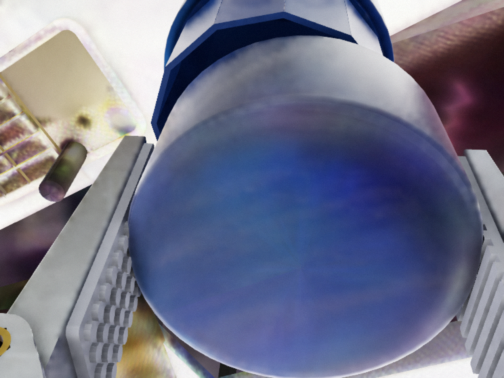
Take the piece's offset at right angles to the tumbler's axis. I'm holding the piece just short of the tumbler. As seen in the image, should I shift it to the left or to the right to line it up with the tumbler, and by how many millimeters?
To the left, 7.0 mm
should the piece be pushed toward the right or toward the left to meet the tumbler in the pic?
toward the left
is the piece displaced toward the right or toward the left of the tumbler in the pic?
toward the right
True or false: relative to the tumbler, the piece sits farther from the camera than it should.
True
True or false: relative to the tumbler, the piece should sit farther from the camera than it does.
False
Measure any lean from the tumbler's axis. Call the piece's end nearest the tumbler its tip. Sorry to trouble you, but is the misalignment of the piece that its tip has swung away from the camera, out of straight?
Yes
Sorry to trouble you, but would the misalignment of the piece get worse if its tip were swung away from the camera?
Yes
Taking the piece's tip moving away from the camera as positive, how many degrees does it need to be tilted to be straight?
-3°
